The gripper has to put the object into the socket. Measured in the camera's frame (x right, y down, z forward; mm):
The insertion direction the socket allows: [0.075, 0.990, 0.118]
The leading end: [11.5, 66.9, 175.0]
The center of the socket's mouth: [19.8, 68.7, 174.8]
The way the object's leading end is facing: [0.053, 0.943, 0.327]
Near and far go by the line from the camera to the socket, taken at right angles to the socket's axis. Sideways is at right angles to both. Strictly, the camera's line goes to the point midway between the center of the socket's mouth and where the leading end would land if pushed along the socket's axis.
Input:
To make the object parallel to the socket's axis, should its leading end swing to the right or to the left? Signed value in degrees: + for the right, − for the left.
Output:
1.8

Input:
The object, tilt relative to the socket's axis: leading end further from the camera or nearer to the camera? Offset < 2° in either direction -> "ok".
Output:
Further

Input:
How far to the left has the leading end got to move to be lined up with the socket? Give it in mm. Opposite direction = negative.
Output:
-8
